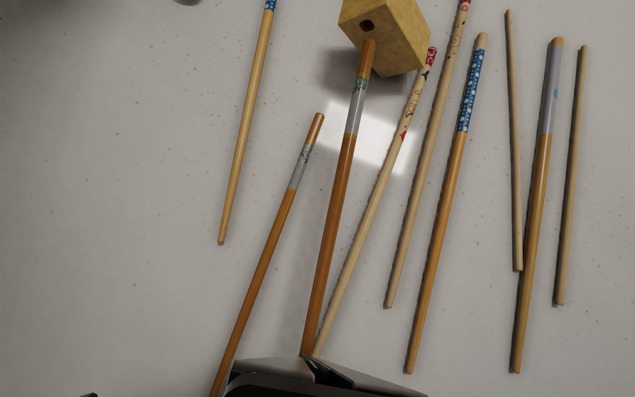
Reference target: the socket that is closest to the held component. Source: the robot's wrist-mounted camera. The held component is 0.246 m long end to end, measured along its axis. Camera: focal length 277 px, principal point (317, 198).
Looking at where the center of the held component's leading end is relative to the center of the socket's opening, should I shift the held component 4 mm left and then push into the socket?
Yes. It's already straight, so go ahead.
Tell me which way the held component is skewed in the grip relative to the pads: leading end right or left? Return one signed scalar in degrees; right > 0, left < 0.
0.2
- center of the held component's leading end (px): (369, 42)
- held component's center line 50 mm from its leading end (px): (352, 125)
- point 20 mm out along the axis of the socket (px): (360, 57)
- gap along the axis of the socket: 10 mm
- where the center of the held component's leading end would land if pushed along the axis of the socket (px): (373, 26)
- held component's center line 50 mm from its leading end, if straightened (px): (351, 124)
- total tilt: 1.2°
